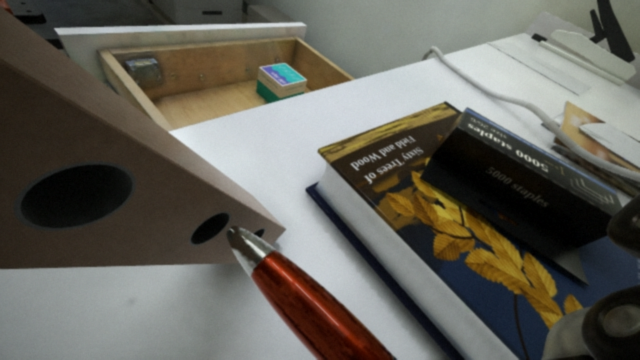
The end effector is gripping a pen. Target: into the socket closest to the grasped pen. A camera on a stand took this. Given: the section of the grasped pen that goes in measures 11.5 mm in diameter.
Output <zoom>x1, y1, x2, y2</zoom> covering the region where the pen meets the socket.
<zoom>150, 150, 340, 340</zoom>
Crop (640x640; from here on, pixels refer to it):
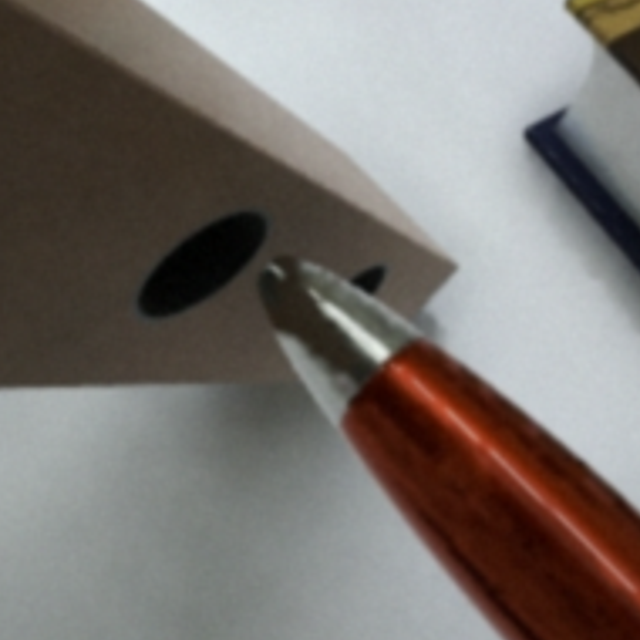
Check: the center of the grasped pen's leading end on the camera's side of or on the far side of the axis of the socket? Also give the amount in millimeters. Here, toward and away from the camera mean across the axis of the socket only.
camera's side, 1.0 mm
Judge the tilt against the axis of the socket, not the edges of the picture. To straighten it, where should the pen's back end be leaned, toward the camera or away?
It should be leaned away from the camera.
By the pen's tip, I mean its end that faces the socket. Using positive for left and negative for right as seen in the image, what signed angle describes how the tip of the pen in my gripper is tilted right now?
2°
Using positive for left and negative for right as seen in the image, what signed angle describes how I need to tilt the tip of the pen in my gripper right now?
-2°
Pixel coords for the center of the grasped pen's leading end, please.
(272, 270)
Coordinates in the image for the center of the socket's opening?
(206, 264)
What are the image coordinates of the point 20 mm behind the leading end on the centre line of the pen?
(428, 424)
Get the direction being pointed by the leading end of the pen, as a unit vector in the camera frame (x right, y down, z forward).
[-0.76, -0.56, 0.34]
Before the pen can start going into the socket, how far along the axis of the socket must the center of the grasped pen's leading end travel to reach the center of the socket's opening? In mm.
5.0 mm
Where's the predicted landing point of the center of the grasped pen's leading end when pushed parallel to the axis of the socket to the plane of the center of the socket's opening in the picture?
(238, 232)
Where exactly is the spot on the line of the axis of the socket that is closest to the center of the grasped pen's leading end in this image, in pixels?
(240, 303)
